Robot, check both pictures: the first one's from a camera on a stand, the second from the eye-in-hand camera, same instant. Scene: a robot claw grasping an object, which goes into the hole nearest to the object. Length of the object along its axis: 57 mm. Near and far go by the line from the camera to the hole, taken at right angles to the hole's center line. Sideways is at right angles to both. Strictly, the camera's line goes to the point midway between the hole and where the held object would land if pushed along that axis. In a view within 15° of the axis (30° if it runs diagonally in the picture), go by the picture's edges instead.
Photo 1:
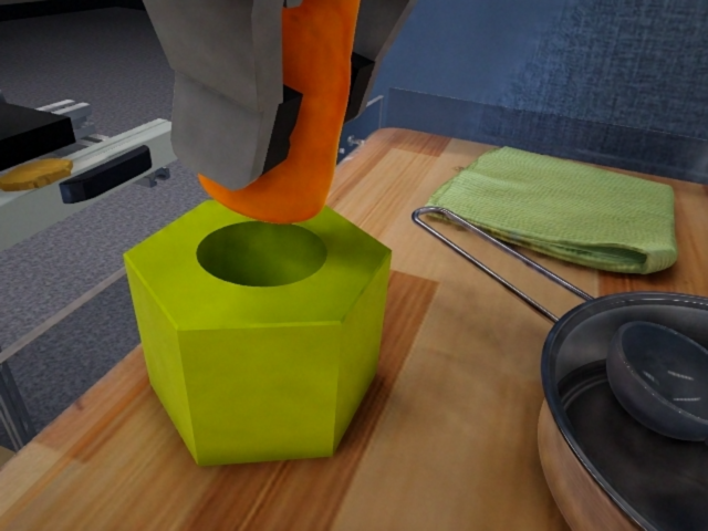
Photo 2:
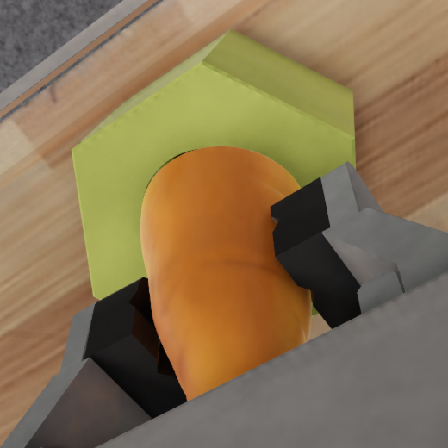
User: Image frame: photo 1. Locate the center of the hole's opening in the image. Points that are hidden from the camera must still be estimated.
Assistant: (262, 250)
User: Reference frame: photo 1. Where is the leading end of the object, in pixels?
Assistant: (263, 186)
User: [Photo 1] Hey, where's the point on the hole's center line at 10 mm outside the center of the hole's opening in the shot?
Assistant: (261, 215)
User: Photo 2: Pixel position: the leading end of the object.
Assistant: (224, 217)
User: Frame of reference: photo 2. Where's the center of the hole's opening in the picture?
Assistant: (216, 222)
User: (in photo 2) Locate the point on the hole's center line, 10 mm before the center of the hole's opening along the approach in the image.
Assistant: (209, 240)
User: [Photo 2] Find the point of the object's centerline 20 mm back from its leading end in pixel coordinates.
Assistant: (226, 282)
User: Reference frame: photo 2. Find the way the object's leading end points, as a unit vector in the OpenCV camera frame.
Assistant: [-0.04, -0.54, 0.84]
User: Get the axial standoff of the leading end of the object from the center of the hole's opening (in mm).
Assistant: 14 mm
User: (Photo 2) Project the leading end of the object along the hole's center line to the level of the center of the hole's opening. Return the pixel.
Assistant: (233, 193)
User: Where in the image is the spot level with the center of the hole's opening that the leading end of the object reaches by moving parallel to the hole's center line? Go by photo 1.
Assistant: (264, 235)
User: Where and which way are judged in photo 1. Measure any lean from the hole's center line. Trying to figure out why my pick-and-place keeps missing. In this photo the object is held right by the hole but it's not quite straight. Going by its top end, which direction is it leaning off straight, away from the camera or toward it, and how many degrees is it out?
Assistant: Toward the camera, 8°
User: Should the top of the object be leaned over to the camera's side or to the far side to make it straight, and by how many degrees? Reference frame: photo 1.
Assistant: To the far side, 8 degrees.
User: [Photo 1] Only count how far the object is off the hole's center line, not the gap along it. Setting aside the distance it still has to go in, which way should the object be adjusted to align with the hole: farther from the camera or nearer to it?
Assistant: Nearer
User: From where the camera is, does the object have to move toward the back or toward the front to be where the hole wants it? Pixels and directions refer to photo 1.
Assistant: front
